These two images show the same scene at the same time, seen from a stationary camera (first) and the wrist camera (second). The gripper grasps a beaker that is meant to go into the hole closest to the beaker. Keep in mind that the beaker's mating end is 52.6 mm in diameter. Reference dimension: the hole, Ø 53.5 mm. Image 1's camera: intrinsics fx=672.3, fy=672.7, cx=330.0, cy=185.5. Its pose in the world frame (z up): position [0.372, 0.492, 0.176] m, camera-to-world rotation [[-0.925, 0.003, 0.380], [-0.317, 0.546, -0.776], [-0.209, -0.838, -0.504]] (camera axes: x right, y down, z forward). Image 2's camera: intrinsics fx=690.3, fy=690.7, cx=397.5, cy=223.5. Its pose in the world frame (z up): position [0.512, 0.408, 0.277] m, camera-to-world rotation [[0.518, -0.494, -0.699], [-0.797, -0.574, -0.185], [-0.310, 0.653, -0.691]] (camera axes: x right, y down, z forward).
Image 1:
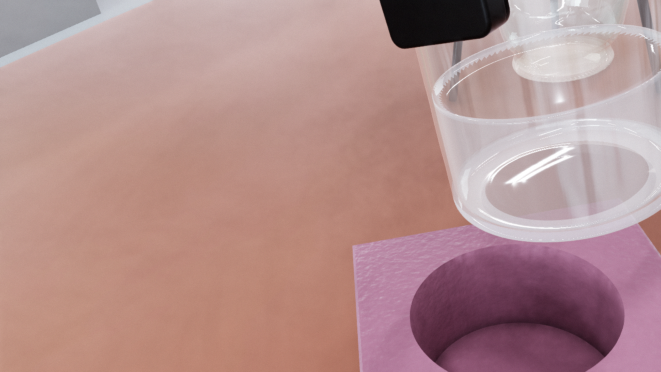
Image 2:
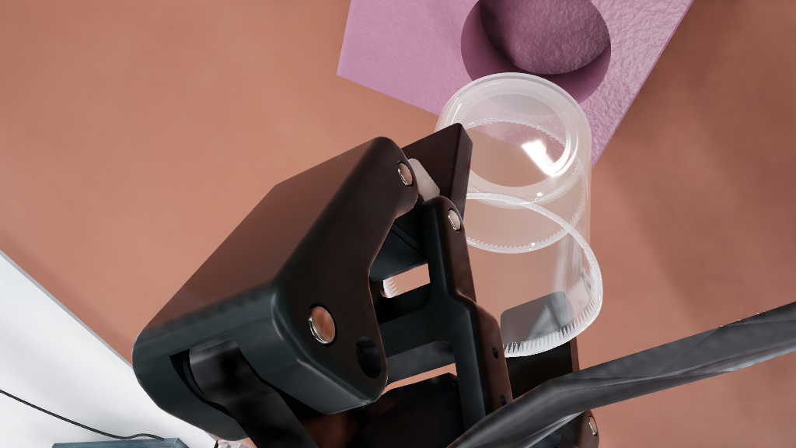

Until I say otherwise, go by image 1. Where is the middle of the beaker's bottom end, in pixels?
[564, 183]
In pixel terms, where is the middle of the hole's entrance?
[512, 307]
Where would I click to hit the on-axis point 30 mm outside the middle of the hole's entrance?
[503, 212]
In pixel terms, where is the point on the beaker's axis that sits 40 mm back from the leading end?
[537, 23]
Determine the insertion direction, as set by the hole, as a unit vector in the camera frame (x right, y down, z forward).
[0.21, 0.84, 0.50]
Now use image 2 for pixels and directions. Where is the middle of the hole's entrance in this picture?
[533, 51]
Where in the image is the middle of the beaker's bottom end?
[512, 139]
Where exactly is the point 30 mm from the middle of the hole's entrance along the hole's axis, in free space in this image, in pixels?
[517, 95]
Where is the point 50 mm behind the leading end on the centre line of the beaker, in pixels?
[495, 232]
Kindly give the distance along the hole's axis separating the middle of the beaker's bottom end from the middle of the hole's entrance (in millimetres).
32 mm
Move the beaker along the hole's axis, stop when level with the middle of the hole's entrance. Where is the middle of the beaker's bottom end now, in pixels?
[529, 91]
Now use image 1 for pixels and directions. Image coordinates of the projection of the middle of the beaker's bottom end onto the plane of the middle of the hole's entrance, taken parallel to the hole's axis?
[568, 286]
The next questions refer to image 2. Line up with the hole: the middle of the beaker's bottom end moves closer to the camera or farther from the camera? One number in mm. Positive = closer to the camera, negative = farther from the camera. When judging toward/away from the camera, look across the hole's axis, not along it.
+16
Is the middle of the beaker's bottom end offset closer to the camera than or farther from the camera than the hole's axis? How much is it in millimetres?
Farther, 16 mm
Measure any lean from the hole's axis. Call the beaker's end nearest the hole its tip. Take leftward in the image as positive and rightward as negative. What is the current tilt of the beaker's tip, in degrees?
5°
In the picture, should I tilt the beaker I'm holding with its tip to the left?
No
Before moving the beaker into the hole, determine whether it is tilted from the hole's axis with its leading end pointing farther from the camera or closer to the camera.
Farther
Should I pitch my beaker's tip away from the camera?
No.
